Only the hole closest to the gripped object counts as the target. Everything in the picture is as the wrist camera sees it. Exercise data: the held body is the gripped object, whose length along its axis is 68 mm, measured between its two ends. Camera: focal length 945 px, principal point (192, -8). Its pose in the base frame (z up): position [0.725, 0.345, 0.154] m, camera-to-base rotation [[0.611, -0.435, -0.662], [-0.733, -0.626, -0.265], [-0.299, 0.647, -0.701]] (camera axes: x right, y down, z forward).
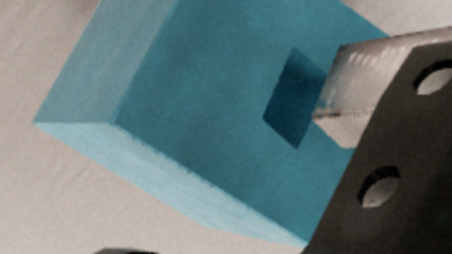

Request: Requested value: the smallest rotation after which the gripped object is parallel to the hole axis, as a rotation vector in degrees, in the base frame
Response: [-1, -4, 2]
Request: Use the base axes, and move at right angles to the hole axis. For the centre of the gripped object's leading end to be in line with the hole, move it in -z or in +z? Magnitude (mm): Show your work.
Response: Move down in the image ≈ -0.1 mm, along [-0.33, -0.62, 0.71]
Move away from the camera ≈ 5.1 mm, along [0.26, -0.78, -0.56]
z: -0.1 × 0.71 + 5.1 × -0.56 = -2.9 mm
Final answer: -z, 2.9 mm
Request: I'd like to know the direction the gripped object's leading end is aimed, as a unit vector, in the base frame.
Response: [-0.93, 0.05, -0.36]
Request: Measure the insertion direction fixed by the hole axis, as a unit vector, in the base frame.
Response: [-0.91, 0.00, -0.42]
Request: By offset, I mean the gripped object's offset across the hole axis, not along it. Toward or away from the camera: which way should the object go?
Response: Away from the camera
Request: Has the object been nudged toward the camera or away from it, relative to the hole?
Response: Toward it
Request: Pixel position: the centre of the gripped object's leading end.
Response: (340, 96)
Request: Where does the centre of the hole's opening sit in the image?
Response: (295, 97)
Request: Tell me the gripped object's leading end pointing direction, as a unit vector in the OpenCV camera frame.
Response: [-0.50, 0.14, 0.86]
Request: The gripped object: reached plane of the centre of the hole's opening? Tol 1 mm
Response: no
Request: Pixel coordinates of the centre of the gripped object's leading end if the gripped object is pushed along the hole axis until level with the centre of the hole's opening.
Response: (271, 99)
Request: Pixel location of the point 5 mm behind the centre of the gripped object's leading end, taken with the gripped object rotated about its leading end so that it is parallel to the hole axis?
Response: (358, 95)
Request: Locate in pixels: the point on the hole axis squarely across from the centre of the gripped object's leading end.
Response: (366, 94)
